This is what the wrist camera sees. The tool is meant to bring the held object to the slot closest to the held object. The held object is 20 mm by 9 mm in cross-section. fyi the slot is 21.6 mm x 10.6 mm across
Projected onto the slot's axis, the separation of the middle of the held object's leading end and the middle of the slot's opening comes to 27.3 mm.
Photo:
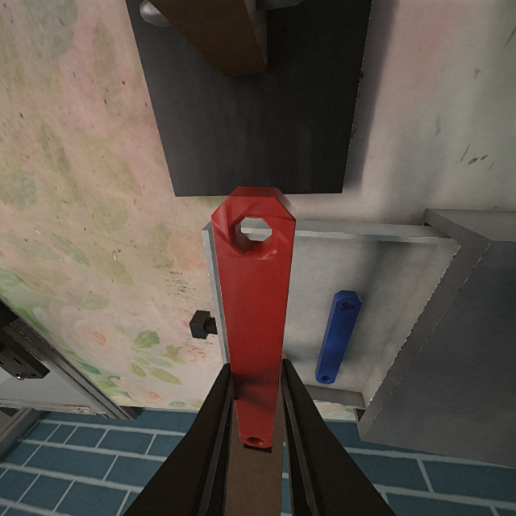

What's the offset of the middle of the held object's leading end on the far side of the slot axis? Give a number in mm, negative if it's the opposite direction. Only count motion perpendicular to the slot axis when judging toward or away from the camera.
-6.4
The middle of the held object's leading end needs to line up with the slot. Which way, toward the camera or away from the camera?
away
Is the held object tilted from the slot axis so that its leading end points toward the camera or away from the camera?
away
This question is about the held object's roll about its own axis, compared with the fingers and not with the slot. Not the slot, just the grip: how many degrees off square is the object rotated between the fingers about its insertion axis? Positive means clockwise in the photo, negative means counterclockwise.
9°
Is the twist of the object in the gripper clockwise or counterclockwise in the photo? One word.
clockwise
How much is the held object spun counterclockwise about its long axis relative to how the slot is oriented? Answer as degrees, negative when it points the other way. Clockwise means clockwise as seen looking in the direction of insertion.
1
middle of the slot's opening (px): (257, 441)
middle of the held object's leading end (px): (256, 437)
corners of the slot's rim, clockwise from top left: (245, 429), (272, 435), (271, 453), (242, 447)
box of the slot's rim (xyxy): [242, 429, 272, 453]
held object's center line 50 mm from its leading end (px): (256, 402)
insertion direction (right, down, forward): [0.01, 0.86, 0.51]
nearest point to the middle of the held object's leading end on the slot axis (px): (257, 425)
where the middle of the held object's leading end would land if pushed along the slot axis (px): (257, 452)
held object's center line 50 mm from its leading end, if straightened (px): (256, 399)
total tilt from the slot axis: 2°
